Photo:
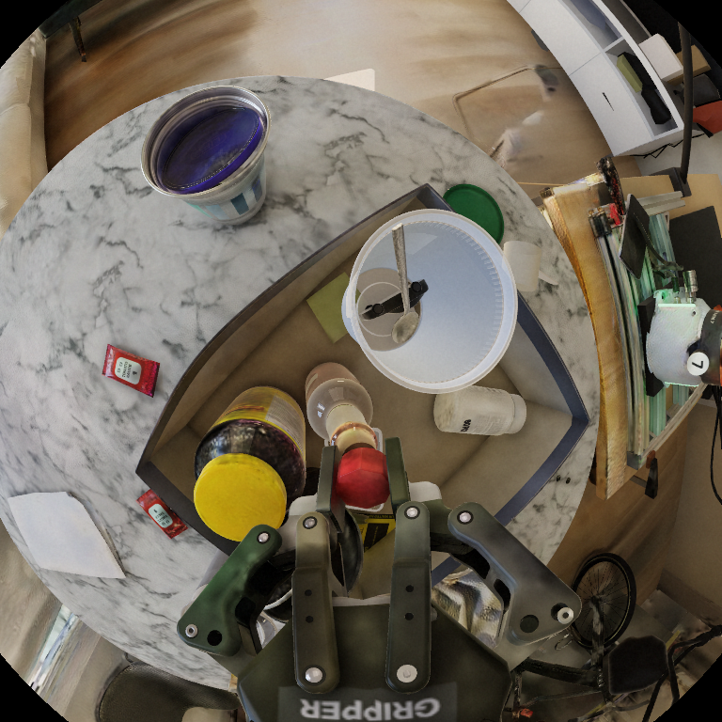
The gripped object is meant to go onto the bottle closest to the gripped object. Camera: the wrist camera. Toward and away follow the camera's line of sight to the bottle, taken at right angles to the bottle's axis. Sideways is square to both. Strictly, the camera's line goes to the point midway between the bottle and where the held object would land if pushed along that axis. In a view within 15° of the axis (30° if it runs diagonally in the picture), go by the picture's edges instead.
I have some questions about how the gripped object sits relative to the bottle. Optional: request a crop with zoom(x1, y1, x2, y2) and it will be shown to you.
zoom(300, 400, 400, 500)
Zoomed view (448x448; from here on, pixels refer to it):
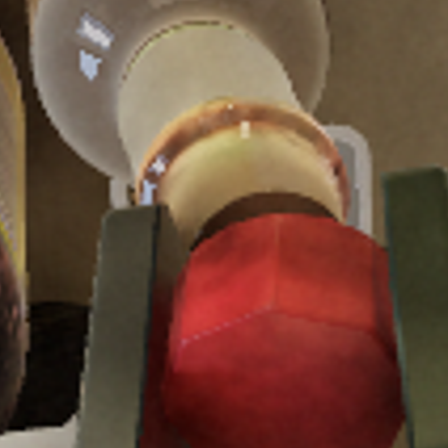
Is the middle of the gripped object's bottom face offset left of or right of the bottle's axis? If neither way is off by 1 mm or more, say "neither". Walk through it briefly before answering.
Leading end at (291, 305), bottle at (269, 265)
Gap along the axis ≈ 9.6 mm
Pushed straight on, it lands at (274, 268)
Its miss has a component of 3.5 px right
Scale that way ≈ 9.18 px/mm
Offset = 3.5 / 9.18 = 0.4 mm
=> neither
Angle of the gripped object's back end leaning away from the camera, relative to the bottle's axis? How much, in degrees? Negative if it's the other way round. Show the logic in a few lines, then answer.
Leading end at (291, 305)
10 mm back along its center line: (289, 371)
If it were straight, that would be at (310, 349)
The difference has a component of 15.0 px farther from the camera
At about 8.68 px/mm, that's 15.0 / 8.68 = 1.7 mm
Its back end leans asin(1.7 / 10) = 10° that way, so its leading end points closer to the camera
=> 10
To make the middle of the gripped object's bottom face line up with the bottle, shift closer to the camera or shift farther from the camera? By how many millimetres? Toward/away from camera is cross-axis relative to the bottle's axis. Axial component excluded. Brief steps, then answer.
Leading end at (291, 305), bottle at (269, 265)
Gap along the axis ≈ 9.6 mm
Pushed straight on, it lands at (274, 268)
Its miss has a component of 3.7 px farther from the camera
Scale that way ≈ 8.07 px/mm
Offset = 3.7 / 8.07 = 0.5 mm
=> Closer, 0.5 mm
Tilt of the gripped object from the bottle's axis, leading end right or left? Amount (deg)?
Right, 16 degrees
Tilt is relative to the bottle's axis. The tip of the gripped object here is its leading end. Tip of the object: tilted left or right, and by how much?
Right by 16°
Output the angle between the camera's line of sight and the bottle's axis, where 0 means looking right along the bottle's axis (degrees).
27 degrees
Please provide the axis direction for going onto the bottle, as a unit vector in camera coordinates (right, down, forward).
[-0.18, -0.12, 0.98]
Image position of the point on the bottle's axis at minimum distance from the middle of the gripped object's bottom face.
(286, 303)
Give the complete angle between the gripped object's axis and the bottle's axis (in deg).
19 degrees
